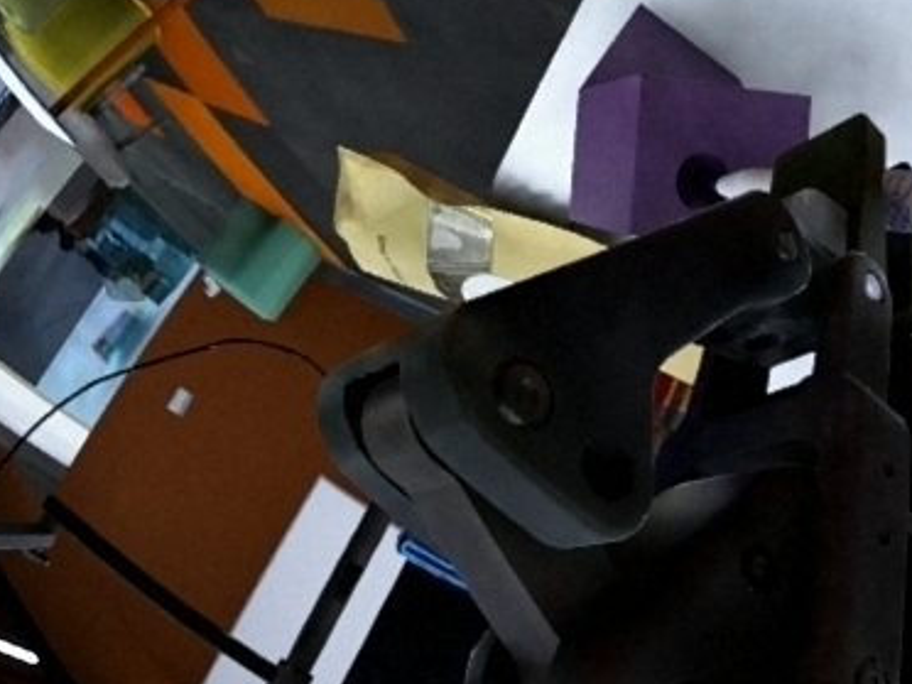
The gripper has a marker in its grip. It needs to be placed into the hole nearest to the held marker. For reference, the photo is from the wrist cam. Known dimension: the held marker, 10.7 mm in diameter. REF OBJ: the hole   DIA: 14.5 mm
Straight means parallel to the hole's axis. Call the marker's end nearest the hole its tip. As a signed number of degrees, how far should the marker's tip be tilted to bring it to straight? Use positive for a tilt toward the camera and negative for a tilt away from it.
-6°
